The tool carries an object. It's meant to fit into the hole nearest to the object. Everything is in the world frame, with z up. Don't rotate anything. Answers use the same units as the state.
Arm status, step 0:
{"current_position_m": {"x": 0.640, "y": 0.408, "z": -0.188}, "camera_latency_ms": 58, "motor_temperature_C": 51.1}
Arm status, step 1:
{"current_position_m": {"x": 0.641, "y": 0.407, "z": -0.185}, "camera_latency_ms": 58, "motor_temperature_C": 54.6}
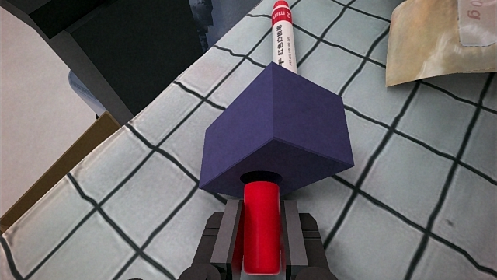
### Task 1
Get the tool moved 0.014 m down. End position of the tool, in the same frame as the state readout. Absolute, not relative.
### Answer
{"x": 0.641, "y": 0.407, "z": -0.199}

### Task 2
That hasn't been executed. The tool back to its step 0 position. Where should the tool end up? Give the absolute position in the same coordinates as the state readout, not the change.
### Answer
{"x": 0.640, "y": 0.408, "z": -0.188}

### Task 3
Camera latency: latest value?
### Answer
58 ms
